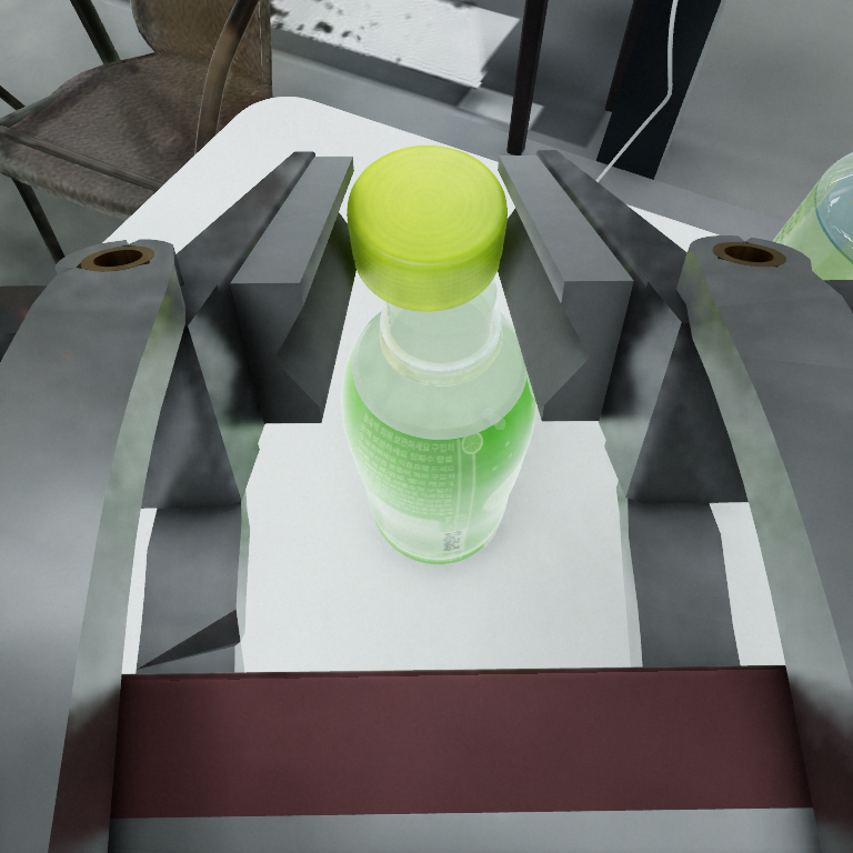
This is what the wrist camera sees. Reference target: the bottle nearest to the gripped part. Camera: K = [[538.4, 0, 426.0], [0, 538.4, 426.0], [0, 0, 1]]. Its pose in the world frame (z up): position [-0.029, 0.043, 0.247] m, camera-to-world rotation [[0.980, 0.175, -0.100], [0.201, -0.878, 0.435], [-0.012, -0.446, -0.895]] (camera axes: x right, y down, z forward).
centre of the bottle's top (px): (441,288)
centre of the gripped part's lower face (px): (427,248)
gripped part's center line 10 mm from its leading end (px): (427,212)
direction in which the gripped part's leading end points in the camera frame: [0.00, 0.36, 0.93]
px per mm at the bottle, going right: 4.4
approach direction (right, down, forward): [0.01, 0.45, 0.89]
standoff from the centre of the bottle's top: 14.2 mm
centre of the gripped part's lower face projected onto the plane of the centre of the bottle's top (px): (427,294)
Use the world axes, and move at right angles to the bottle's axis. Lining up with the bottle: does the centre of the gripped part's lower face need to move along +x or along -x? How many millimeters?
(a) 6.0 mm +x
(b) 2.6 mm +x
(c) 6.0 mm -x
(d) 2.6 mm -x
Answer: b
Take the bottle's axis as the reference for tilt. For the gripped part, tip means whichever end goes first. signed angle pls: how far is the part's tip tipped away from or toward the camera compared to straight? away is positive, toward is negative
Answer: +5.2°
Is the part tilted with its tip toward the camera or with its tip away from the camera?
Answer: It's tilted 5.2° with its tip away from the camera.
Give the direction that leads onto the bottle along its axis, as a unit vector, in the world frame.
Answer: [0.00, 0.00, -1.00]
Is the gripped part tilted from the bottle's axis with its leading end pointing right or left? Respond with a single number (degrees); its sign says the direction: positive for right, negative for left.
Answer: -0.5
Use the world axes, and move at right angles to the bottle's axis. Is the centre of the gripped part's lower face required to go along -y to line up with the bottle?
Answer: no
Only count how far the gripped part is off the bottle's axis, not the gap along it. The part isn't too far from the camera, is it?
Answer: No, it isn't.
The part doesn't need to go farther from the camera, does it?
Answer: Yes, it does.
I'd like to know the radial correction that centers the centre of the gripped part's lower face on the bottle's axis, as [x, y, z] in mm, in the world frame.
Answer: [2.6, 2.3, 0.0]
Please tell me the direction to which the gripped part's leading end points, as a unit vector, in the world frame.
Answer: [-0.03, 0.09, -1.00]
